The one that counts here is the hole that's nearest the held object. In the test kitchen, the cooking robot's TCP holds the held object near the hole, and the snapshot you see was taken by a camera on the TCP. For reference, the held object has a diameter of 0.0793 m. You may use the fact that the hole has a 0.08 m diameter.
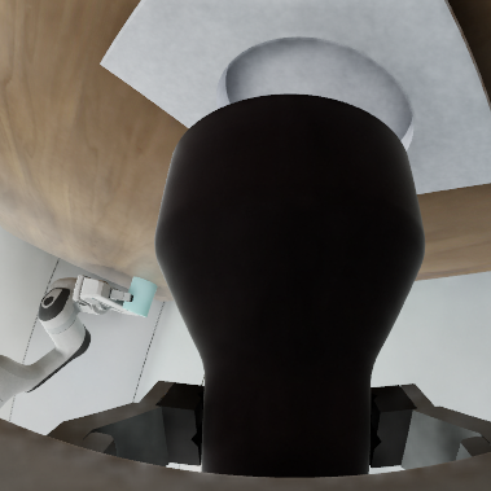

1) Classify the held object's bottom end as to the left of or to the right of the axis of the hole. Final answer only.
left
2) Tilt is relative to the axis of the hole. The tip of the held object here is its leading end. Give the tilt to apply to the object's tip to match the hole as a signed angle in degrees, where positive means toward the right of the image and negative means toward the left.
+13°
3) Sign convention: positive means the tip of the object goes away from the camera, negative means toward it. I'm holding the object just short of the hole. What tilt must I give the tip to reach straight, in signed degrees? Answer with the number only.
-3
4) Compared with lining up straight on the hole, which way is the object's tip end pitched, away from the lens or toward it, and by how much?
Away from the lens, 3°
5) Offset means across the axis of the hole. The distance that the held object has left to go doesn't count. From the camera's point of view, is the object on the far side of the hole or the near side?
The near side
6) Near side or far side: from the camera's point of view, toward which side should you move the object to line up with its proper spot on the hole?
Far side
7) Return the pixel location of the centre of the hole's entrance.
x=311, y=123
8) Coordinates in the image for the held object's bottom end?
x=290, y=185
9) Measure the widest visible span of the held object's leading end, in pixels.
238
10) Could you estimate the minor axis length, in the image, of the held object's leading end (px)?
142
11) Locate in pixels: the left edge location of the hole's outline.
x=216, y=100
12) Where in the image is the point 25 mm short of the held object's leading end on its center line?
x=289, y=254
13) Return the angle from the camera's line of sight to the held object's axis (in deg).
56
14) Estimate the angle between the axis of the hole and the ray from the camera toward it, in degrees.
46
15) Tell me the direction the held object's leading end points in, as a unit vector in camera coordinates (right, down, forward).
[0.03, -0.92, 0.39]
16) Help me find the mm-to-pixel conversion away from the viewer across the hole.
1.7
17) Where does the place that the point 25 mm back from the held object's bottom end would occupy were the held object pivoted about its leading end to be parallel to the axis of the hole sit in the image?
x=270, y=253
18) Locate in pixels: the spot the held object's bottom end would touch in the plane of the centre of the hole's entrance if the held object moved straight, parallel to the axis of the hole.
x=309, y=116
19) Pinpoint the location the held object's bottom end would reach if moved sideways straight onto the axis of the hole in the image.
x=292, y=191
